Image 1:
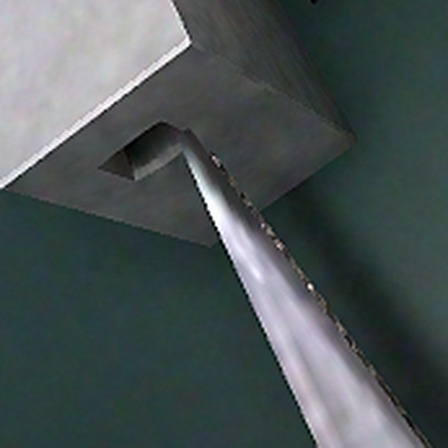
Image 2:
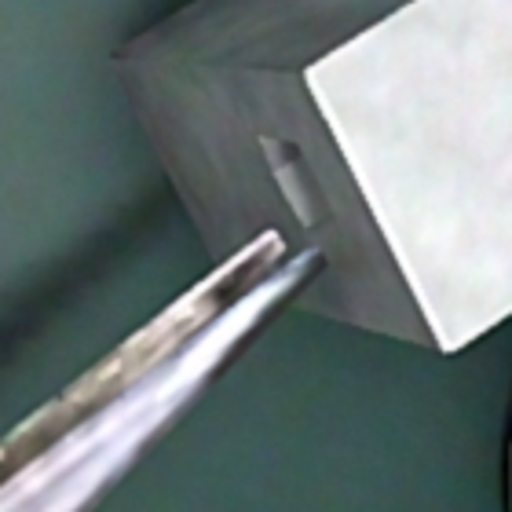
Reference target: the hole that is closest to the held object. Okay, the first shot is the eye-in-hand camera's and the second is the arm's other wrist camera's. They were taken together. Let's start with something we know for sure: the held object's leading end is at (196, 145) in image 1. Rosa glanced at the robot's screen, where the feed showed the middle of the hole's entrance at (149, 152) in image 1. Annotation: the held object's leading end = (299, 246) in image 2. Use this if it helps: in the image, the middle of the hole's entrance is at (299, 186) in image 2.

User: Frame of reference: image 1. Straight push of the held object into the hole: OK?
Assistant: No. Tilt the held object's tail end 6° to the left and 6° further from the camera, pivoting on its leading end. Turn it 12° anticlockwise, as seen from its tail end. Move the held object 5 mm to the left and 1 mm further from the camera. Then push it straight in.
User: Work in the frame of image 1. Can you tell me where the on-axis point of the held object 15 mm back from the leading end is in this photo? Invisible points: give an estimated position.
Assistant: (267, 266)
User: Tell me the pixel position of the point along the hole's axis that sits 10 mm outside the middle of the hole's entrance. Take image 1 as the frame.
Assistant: (183, 239)
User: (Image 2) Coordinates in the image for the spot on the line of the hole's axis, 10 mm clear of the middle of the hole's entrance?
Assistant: (196, 253)
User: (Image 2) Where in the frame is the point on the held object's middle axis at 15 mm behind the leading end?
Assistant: (161, 370)
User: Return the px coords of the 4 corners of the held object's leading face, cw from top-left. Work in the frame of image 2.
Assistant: (269, 228), (319, 248), (329, 265), (279, 245)
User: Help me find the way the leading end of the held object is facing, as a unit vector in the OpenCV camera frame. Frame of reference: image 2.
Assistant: [0.74, -0.63, 0.24]
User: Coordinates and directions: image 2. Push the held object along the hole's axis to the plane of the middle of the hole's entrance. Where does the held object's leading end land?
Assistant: (317, 234)
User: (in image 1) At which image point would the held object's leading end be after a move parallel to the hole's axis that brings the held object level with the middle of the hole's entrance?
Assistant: (189, 130)
